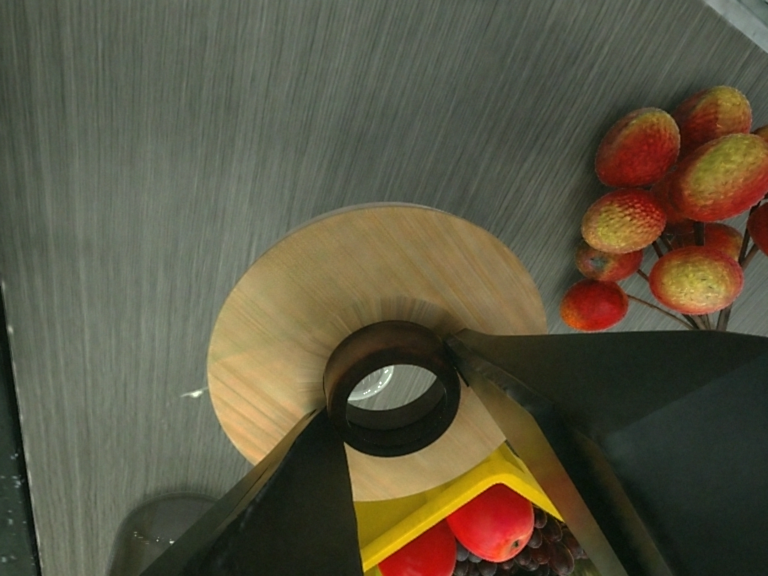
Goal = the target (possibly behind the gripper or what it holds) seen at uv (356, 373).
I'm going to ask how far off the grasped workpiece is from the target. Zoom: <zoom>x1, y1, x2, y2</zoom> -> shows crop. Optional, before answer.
<zoom>150, 120, 570, 540</zoom>
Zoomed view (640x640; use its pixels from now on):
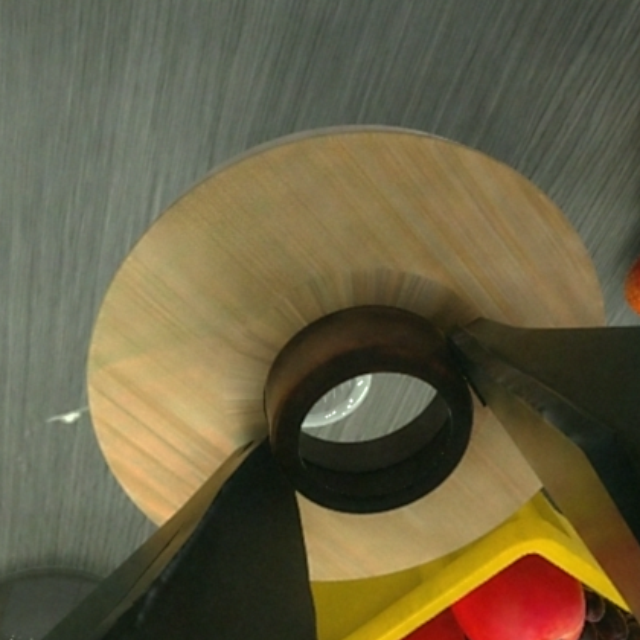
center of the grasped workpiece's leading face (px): (357, 366)

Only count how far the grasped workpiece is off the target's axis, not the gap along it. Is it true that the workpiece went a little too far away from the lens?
No
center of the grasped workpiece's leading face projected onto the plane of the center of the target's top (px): (350, 340)

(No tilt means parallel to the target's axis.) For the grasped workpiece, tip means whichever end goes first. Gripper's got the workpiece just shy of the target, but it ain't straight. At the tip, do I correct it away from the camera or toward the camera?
Toward

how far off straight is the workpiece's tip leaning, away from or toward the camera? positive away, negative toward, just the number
+8.0°
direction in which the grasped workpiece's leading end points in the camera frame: [-0.15, -0.34, 0.93]

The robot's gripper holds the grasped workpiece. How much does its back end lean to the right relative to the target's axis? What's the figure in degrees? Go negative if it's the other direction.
-1.3

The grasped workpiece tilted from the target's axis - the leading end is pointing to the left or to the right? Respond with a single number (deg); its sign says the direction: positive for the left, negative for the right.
-1.3
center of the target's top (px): (314, 386)
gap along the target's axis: 11.1 mm
